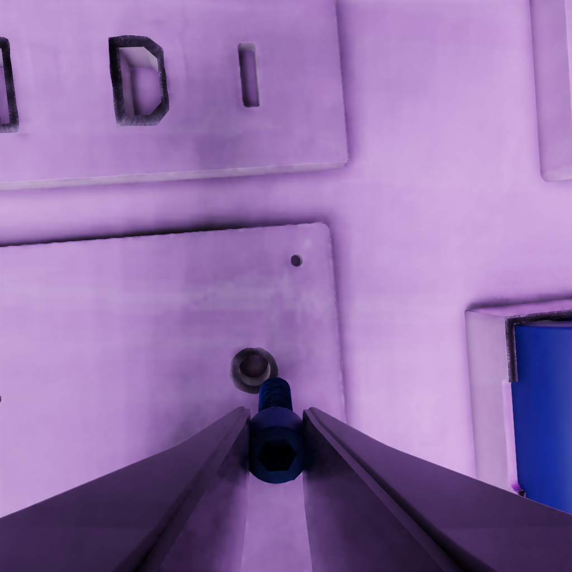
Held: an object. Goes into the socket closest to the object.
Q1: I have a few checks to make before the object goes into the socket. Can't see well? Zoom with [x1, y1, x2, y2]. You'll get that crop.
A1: [170, 330, 330, 490]
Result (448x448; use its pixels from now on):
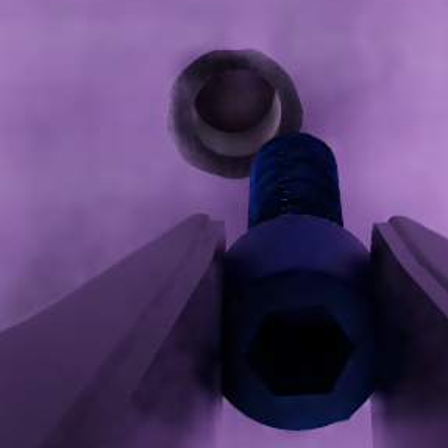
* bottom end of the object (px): (294, 170)
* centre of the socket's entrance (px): (237, 113)
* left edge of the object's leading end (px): (250, 170)
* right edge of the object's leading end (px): (338, 171)
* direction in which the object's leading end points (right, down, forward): [-0.04, -0.19, 0.98]
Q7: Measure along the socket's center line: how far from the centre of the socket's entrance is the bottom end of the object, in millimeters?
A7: Can't tell exactly from nearly end-on: probably 6 to 19 mm. A look from the side would help.
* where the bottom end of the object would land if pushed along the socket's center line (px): (287, 149)
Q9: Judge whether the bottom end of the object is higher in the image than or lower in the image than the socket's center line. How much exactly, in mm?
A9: lower, 4 mm
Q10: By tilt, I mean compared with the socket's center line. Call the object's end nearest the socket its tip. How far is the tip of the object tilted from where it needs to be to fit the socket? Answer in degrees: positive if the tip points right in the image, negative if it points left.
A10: +4°
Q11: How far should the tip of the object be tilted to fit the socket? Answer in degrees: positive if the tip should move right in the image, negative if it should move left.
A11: -4°
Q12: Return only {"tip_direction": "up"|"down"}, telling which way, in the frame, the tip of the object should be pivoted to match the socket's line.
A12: {"tip_direction": "down"}
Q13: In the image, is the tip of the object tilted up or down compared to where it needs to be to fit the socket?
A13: up
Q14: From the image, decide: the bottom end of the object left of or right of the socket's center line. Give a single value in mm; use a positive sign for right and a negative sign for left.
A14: 5
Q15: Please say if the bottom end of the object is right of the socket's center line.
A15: yes
